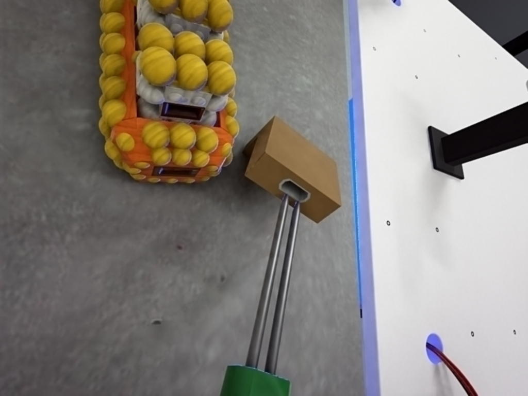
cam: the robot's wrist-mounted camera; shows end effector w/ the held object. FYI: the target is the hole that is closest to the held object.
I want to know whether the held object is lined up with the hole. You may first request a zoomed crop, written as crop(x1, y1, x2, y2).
crop(220, 140, 340, 260)
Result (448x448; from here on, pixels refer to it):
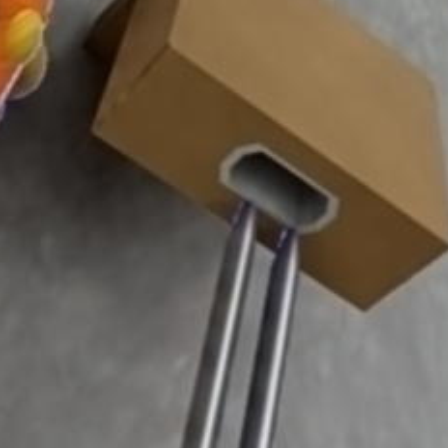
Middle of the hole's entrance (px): (279, 190)
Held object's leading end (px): (270, 217)
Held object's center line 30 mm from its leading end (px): (238, 392)
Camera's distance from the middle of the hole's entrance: 14.4 cm
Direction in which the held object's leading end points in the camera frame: [0.21, -0.74, 0.64]
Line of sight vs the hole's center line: 38.0°
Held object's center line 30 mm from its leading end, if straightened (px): (256, 371)
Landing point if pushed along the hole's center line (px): (271, 211)
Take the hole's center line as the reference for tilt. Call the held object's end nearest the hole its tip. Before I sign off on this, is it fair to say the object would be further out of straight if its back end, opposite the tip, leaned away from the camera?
Yes
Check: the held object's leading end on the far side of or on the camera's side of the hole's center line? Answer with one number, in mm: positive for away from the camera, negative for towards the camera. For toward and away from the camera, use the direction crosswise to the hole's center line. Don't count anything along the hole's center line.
+4.1
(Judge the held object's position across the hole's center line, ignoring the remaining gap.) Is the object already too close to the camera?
No
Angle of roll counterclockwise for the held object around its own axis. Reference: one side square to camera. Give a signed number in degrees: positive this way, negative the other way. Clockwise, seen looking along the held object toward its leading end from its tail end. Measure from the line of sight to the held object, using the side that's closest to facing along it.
-31.2
